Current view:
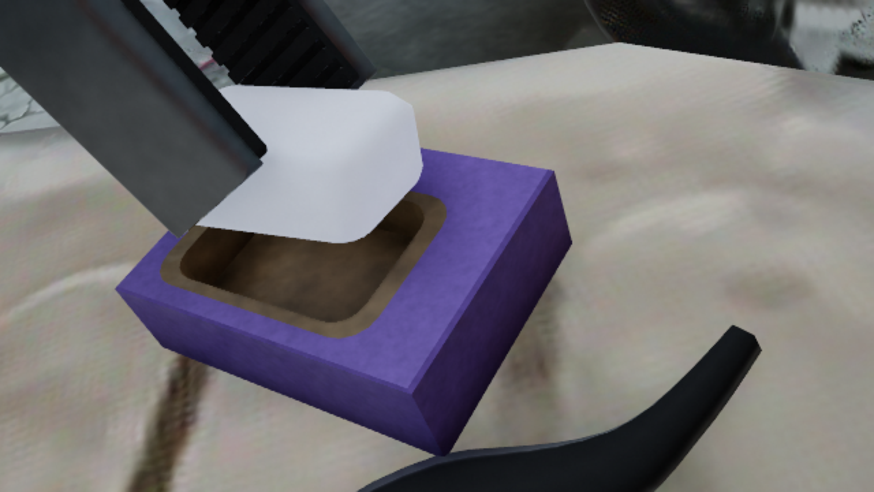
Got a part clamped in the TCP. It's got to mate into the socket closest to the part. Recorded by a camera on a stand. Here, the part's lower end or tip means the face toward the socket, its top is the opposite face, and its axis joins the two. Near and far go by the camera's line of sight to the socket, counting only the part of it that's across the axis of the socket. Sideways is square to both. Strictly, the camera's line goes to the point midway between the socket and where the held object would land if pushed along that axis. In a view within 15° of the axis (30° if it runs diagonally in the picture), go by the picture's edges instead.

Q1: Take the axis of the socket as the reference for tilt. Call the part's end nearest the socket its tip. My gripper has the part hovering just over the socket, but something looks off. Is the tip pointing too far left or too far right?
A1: Too far left.

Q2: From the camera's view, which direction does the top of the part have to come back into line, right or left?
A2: Left

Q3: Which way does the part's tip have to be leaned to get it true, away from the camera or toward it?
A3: Away

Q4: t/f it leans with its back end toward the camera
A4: false

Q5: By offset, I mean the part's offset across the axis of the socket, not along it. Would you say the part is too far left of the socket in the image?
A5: No

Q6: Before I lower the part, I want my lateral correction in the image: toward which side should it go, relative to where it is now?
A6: The left.

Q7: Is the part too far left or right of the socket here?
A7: right

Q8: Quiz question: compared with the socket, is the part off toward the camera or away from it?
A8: Away from it

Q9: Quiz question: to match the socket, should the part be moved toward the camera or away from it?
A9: Toward it

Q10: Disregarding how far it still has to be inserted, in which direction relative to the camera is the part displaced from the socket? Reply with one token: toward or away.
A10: away

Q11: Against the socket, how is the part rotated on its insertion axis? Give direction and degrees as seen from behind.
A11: Anticlockwise 9°
